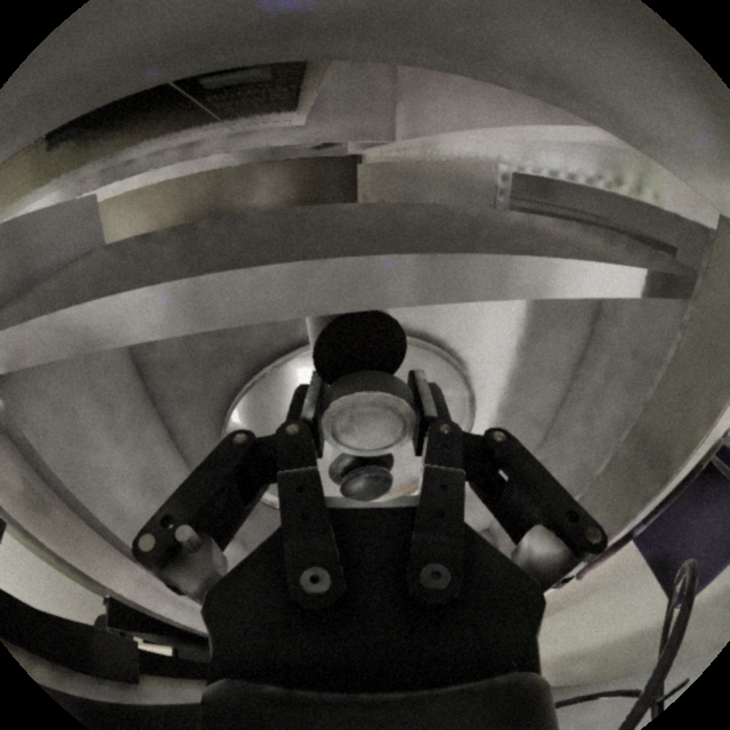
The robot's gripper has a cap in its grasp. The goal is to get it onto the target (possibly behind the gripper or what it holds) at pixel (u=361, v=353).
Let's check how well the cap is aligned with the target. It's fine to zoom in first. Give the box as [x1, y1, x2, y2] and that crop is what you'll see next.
[270, 260, 490, 480]
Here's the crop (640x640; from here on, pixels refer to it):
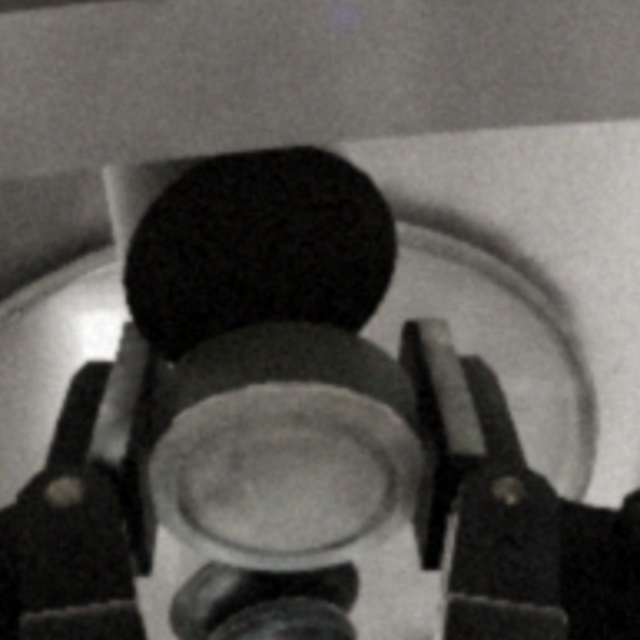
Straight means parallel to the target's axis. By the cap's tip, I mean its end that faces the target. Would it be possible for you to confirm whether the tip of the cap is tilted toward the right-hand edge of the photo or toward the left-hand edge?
It is tilted toward the right-hand edge.
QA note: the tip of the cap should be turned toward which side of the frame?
Left
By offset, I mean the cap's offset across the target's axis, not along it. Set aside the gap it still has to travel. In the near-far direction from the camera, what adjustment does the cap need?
Move it nearer the camera.
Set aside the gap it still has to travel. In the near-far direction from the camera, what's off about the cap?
It's too far from the camera.
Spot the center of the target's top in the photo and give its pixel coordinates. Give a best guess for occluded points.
(264, 272)
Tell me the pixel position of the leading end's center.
(285, 424)
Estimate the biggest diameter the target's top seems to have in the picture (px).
280 px
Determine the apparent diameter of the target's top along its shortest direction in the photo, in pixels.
229 px
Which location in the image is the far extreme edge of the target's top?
(301, 371)
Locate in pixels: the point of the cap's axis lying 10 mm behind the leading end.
(286, 475)
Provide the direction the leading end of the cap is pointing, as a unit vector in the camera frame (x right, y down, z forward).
[-0.02, -0.63, 0.78]
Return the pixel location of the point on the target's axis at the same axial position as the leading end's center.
(278, 305)
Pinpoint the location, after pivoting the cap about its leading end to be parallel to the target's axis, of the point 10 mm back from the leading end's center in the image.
(302, 471)
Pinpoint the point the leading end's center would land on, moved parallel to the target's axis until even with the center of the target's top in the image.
(272, 389)
